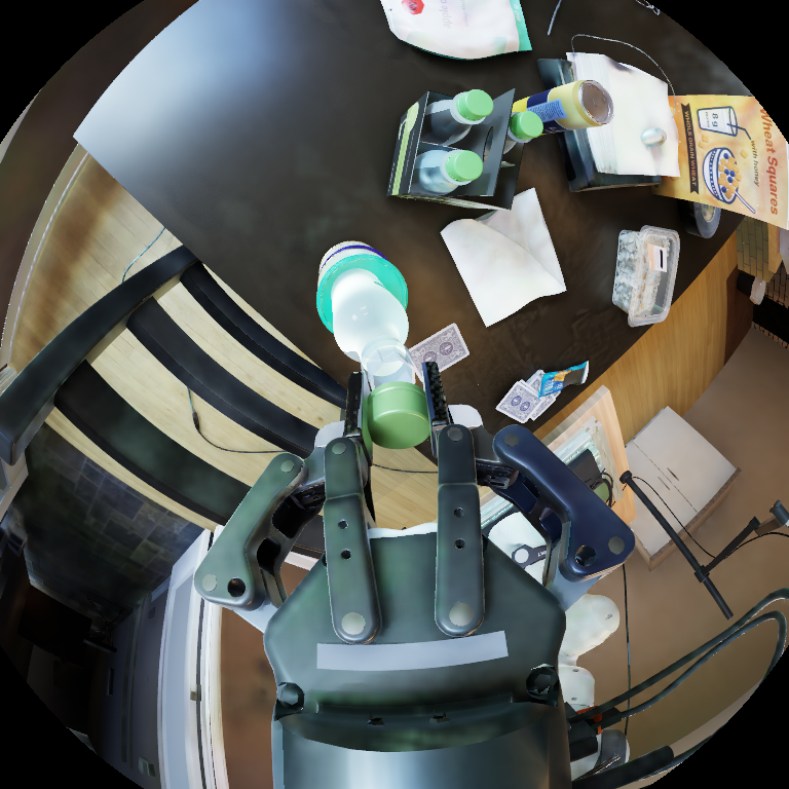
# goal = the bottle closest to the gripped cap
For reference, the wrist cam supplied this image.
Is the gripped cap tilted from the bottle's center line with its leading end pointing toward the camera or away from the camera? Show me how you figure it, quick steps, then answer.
Leading end at (397, 403)
10 mm back along its center line: (398, 420)
If it were straight, that would be at (402, 416)
The difference has a component of 3.2 px away from the camera
At about 1.84 px/mm, that's 3.2 / 1.84 = 1.7 mm
Its rear end leans asin(1.7 / 10) = 10° that way, so its leading end points toward the camera
Answer: toward

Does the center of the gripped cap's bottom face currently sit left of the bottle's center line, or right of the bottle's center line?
left

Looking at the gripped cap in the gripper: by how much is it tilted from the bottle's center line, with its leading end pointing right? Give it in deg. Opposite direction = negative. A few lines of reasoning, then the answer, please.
Leading end at (397, 403)
10 mm back along its center line: (398, 420)
If it were straight, that would be at (402, 416)
The difference has a component of 5.5 px left
At about 2.38 px/mm, that's 5.5 / 2.38 = 2.3 mm
Its rear end leans asin(2.3 / 10) = 13° that way, so its leading end points right
Answer: 13

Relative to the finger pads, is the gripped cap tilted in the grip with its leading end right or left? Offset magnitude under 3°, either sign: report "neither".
neither

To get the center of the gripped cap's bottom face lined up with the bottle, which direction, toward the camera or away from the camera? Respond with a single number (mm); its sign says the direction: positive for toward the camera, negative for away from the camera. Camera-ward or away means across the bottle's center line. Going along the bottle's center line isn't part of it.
5.4
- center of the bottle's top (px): (393, 379)
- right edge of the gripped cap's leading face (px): (427, 396)
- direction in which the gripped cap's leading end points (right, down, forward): [-0.04, -0.73, 0.68]
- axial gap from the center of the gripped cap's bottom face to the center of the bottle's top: 11.2 mm
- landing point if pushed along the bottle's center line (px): (392, 390)
